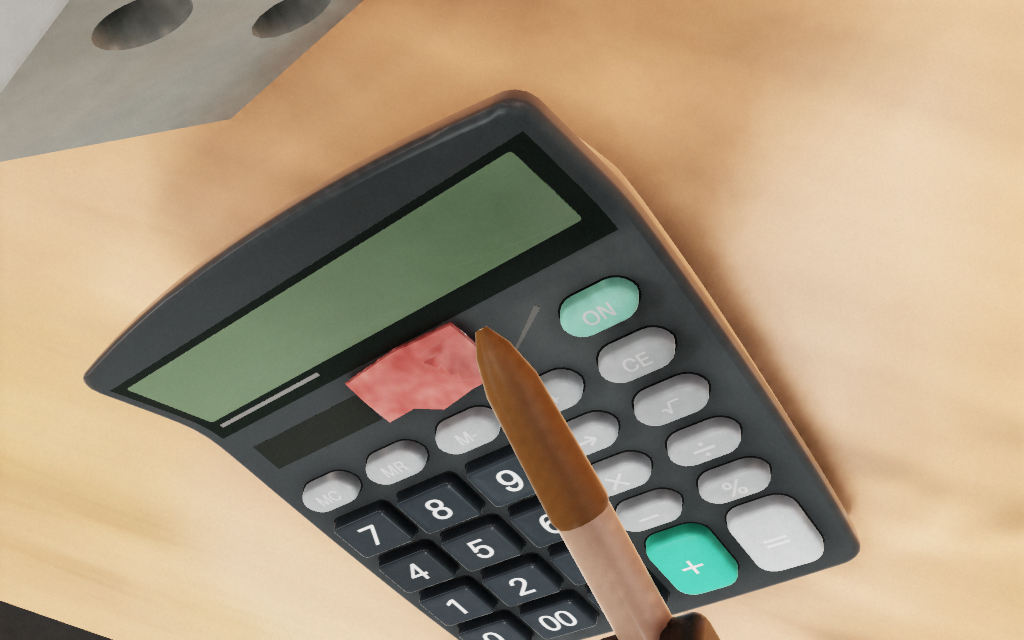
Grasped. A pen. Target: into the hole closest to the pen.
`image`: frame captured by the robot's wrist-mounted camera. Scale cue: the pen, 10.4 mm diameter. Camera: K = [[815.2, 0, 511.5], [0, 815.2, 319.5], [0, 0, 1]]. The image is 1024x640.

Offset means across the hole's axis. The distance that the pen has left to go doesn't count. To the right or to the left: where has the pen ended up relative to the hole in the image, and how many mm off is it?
To the right, 2.7 mm
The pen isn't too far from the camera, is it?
Yes, it is.
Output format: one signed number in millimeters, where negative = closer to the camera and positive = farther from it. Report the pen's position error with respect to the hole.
3.7
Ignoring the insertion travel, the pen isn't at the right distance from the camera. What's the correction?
Bring it closer to the camera.
